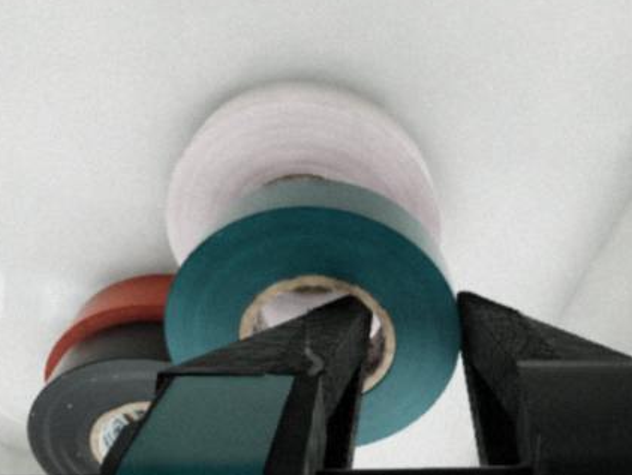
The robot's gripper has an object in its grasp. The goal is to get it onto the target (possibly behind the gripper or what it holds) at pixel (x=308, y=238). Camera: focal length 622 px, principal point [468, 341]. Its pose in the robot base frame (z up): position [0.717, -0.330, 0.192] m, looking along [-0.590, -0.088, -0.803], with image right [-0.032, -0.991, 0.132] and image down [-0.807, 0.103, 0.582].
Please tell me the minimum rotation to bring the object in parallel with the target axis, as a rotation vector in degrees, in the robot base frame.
[0, -3, 0]
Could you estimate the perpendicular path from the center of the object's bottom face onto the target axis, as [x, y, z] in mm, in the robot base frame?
[10.3, 3.7, 0.0]
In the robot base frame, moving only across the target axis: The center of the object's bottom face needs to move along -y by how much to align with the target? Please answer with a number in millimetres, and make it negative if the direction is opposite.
-3.7
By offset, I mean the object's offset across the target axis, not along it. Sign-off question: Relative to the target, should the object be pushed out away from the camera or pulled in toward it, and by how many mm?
In toward the camera, 8.9 mm
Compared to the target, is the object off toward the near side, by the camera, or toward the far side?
Toward the far side, 8.9 mm.
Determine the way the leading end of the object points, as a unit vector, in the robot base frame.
[-0.05, -0.01, -1.00]
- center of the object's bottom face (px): [323, 305]
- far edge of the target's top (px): [295, 345]
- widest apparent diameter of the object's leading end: 270 px
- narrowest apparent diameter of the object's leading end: 228 px
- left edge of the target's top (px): [163, 214]
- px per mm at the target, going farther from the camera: 3.2
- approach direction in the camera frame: [-0.13, -0.58, 0.80]
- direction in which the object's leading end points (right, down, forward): [-0.13, -0.55, 0.83]
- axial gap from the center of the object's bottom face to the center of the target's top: 20.4 mm
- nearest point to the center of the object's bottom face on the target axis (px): [302, 273]
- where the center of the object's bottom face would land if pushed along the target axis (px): [327, 268]
